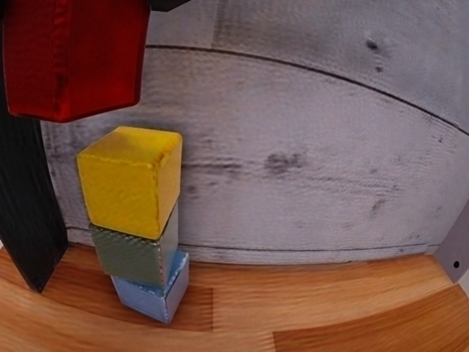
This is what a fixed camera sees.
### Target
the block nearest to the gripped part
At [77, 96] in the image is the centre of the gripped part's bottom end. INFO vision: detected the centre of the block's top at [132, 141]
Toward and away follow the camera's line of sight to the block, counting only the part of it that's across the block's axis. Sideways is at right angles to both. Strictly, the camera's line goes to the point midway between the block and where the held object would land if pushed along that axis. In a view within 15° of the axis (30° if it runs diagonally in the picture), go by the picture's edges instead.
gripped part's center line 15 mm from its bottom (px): [77, 45]
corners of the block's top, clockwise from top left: [75, 153], [118, 125], [182, 132], [156, 165]
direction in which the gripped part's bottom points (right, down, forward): [-0.21, 0.81, 0.55]
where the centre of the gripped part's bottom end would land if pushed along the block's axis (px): [82, 151]
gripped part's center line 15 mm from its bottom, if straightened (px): [78, 45]
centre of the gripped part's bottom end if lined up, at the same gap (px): [132, 90]
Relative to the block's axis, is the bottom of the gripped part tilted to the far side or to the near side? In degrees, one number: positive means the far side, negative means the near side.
+7
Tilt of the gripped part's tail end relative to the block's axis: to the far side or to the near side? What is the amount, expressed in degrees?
near side, 7°
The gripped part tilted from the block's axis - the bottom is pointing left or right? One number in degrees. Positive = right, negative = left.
0
